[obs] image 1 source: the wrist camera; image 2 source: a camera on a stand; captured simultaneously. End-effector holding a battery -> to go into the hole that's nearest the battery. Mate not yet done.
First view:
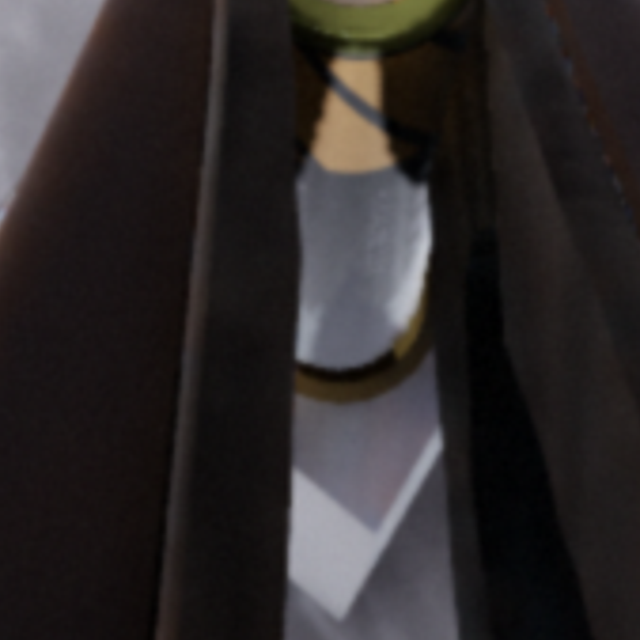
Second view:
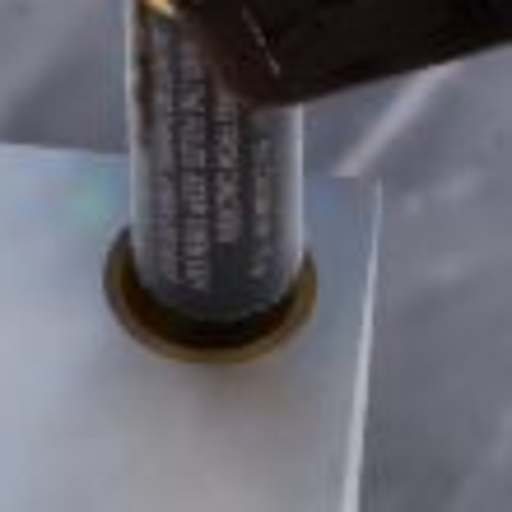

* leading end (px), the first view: (334, 279)
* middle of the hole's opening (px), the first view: (338, 283)
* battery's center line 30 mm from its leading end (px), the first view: (348, 63)
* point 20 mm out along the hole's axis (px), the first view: (352, 183)
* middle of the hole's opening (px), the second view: (210, 280)
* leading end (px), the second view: (218, 257)
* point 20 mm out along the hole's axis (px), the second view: (221, 72)
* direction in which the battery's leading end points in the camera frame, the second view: [0.03, 0.59, 0.81]
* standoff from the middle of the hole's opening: 2 mm
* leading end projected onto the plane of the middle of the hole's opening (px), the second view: (217, 281)
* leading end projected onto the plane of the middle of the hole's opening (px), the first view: (333, 289)

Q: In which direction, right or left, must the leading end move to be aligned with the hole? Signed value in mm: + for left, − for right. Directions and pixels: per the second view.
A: 0

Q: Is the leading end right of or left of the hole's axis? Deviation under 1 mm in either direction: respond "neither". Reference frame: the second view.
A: neither

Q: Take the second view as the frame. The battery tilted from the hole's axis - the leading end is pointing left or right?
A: right

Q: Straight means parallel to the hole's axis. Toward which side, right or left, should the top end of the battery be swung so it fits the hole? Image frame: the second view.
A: right

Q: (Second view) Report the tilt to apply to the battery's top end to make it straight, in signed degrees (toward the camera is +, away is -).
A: -3°

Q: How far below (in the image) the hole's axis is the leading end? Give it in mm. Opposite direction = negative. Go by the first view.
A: 0

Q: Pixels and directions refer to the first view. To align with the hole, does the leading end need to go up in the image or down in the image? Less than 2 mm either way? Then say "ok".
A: ok
